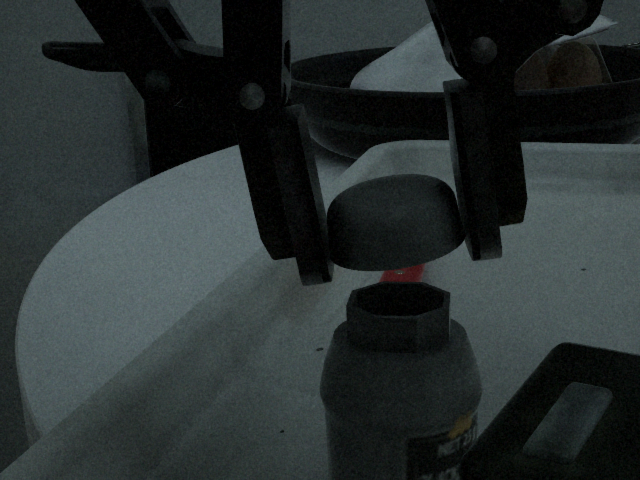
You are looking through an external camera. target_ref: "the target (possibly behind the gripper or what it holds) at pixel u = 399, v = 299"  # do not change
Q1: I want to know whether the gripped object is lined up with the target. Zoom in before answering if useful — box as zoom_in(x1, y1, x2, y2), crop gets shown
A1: zoom_in(290, 180, 500, 390)
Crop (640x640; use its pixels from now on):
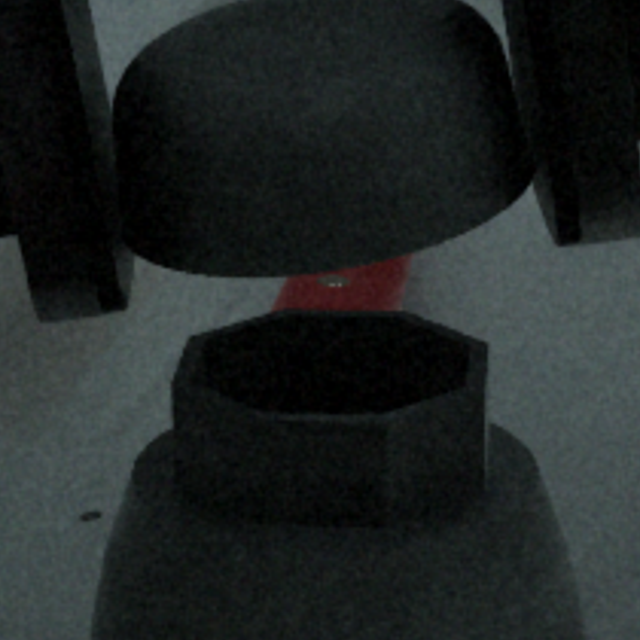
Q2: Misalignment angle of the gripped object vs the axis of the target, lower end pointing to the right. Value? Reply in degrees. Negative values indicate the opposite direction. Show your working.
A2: Lower end at (325, 190)
10 mm back along its center line: (303, 64)
If it were straight, that would be at (322, 60)
The difference has a component of 19.3 px to the left
At about 13.79 px/mm, that's 19.3 / 13.79 = 1.4 mm
Its back end leans asin(1.4 / 10) = 8° that way, so its lower end points to the right
So: +8
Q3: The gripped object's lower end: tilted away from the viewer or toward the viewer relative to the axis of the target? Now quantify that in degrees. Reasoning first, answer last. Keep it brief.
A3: Lower end at (325, 190)
10 mm back along its center line: (303, 64)
If it were straight, that would be at (322, 60)
The difference has a component of 2.1 px toward the viewer
At about 3.6 px/mm, that's 2.1 / 3.6 = 0.6 mm
Its back end leans asin(0.6 / 10) = 3° that way, so its lower end points away from the viewer
So: Away, 3 degrees
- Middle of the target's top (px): (332, 362)
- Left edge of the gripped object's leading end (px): (118, 221)
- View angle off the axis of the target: 69 degrees
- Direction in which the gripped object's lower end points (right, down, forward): [0.18, 0.92, 0.34]
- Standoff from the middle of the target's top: 14.3 mm
